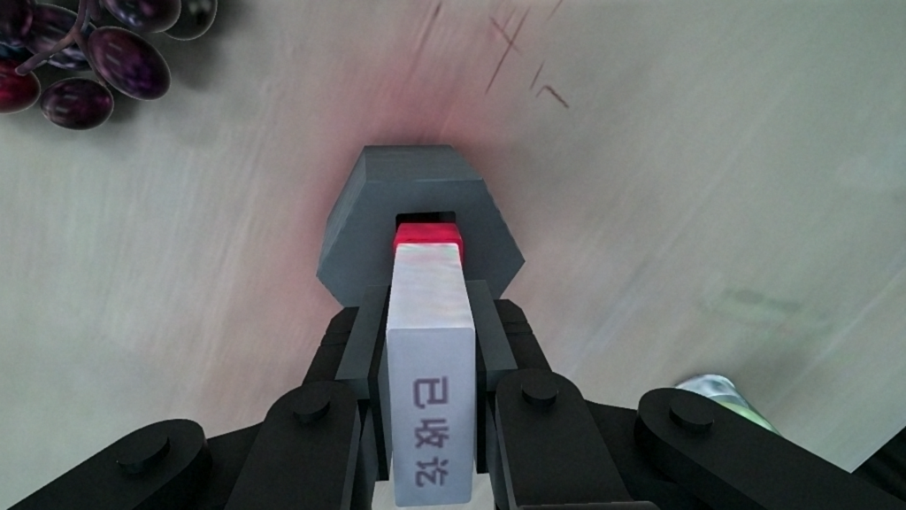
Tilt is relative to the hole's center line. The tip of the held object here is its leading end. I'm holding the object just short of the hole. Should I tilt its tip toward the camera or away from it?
Toward the camera.

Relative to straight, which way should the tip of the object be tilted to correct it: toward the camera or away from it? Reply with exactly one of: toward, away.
toward

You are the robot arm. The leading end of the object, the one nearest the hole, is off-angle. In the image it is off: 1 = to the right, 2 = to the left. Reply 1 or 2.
1

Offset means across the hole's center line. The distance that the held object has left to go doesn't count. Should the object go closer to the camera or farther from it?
Closer

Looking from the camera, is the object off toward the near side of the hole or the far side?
Far side

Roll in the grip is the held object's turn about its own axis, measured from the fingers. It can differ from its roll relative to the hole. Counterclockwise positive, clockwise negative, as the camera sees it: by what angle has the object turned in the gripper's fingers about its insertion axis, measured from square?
-2°

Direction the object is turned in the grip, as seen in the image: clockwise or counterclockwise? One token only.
clockwise
